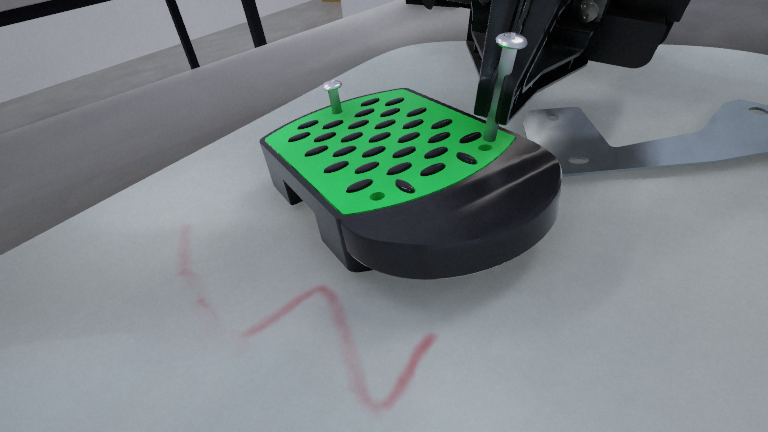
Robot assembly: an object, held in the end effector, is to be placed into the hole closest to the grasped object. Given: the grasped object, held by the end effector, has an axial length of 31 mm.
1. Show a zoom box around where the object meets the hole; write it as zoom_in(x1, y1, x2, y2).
zoom_in(400, 40, 570, 210)
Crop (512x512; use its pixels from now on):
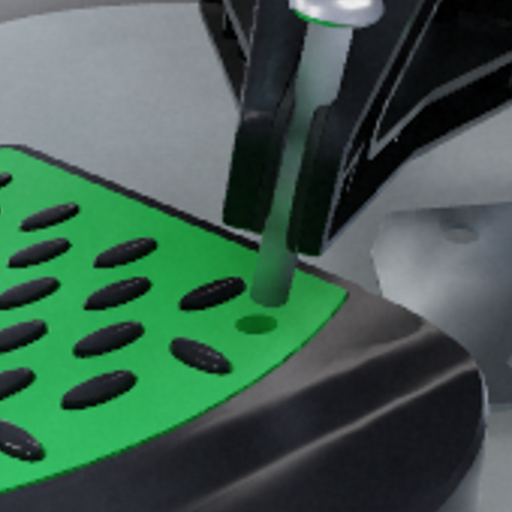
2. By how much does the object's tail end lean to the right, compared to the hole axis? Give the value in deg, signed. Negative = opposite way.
11
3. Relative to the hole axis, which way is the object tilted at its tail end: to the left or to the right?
Right
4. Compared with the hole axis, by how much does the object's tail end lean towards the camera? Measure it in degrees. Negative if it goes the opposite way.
7
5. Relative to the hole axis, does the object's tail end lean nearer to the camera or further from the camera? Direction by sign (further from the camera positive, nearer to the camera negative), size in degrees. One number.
-7
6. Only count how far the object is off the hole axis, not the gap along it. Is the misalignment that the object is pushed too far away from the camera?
No
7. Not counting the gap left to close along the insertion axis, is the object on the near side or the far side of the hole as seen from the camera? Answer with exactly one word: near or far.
near
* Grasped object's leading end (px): [268, 296]
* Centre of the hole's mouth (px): [256, 324]
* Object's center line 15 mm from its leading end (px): [300, 159]
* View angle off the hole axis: 62 deg
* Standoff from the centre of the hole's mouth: 3.6 mm
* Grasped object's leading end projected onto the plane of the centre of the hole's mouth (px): [269, 329]
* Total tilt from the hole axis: 13 deg
